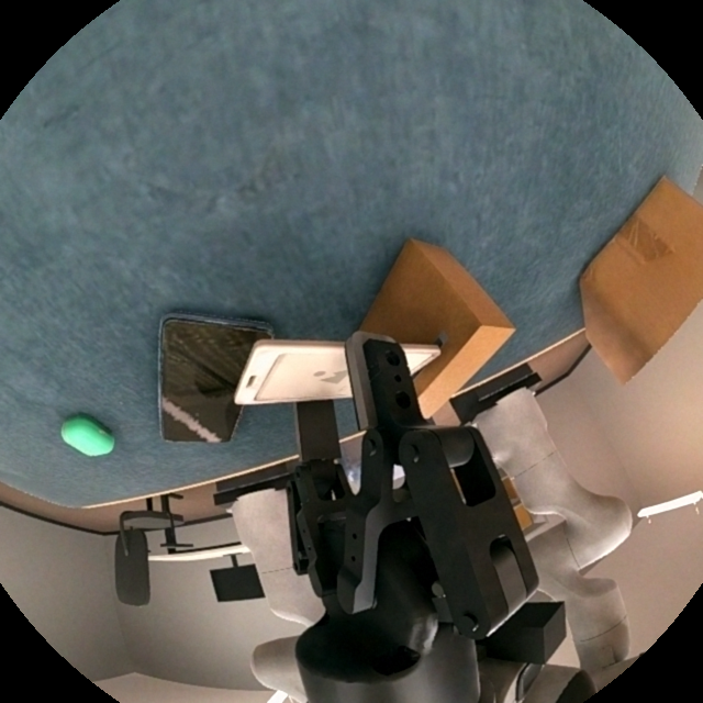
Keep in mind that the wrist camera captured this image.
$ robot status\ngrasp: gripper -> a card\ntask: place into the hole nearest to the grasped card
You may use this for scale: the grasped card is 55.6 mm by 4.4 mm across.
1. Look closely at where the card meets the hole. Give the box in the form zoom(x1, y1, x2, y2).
zoom(210, 200, 520, 510)
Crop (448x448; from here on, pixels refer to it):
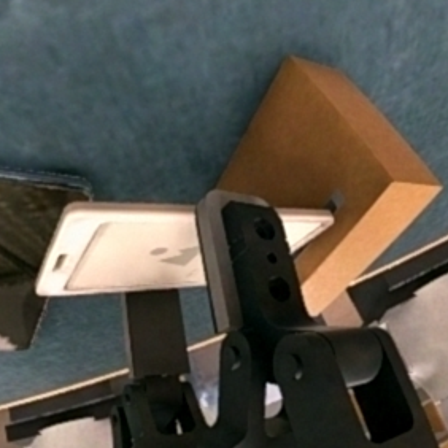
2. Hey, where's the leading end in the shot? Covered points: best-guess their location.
(288, 249)
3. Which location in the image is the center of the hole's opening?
(296, 250)
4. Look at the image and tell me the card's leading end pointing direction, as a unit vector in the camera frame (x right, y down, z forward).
[0.84, 0.01, 0.54]
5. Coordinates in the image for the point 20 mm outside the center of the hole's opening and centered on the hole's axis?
(256, 253)
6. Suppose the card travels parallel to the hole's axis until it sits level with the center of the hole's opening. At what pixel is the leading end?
(294, 248)
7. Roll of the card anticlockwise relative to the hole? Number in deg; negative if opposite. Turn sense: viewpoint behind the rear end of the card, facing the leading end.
-12
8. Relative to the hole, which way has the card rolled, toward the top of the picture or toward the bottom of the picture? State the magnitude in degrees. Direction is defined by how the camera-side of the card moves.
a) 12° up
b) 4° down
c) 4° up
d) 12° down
d
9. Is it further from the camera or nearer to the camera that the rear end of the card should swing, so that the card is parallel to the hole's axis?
further
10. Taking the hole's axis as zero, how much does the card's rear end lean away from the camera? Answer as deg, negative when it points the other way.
-4
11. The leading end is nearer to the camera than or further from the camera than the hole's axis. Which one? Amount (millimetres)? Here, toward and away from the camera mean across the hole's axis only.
further, 1 mm
